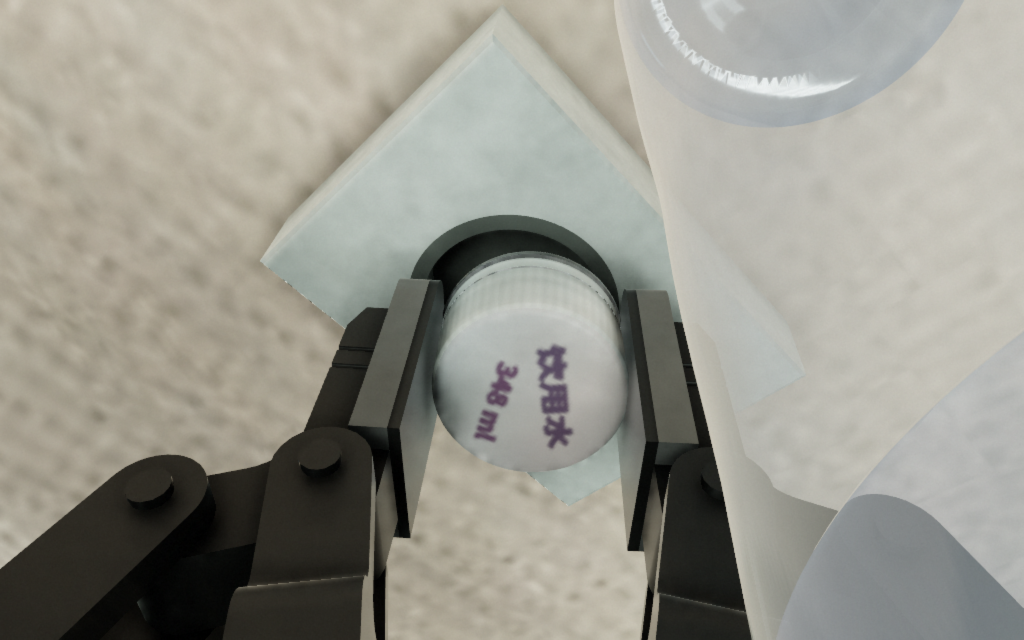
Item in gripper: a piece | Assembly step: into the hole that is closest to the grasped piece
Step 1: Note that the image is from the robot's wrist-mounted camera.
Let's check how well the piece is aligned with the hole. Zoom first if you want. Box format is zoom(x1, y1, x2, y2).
zoom(360, 50, 780, 470)
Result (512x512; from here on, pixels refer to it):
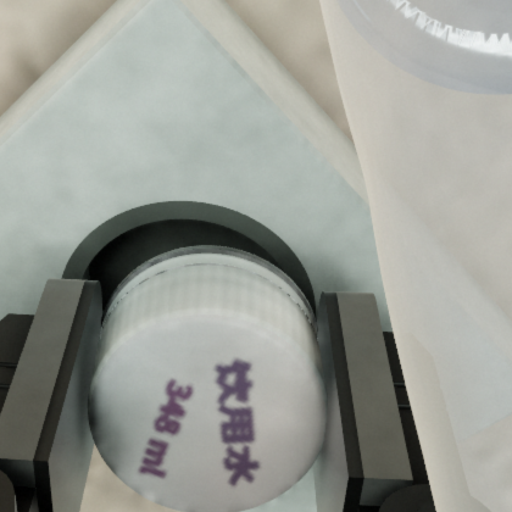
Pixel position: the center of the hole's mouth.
(186, 315)
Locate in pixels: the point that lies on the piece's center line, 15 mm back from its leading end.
(204, 402)
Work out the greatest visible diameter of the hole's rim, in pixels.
219 px
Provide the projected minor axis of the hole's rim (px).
178 px
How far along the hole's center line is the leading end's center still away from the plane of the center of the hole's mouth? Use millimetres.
10 mm
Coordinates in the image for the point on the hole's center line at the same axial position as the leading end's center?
(181, 354)
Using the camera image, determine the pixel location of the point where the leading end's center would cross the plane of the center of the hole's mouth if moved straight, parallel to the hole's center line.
(212, 309)
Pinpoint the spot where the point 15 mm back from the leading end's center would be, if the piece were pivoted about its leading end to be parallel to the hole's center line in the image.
(201, 417)
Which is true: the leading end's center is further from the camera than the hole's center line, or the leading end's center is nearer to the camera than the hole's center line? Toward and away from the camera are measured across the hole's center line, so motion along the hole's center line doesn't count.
nearer
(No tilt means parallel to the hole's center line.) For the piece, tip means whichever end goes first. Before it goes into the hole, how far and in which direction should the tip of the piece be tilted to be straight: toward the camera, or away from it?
9° toward the camera
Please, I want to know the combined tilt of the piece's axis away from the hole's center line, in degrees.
9 degrees
